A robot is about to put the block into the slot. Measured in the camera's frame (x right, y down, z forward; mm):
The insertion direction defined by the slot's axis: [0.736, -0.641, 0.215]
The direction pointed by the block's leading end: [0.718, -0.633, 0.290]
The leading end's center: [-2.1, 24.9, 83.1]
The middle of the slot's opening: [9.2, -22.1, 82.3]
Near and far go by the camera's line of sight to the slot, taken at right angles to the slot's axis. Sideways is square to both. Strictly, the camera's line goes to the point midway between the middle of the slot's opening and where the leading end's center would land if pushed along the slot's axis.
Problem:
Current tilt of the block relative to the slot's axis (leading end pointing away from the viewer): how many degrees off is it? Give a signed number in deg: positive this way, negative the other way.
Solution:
4
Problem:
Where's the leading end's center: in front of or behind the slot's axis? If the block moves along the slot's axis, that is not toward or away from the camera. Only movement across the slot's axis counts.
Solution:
behind
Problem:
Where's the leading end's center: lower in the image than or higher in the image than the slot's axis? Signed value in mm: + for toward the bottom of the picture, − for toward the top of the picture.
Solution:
28
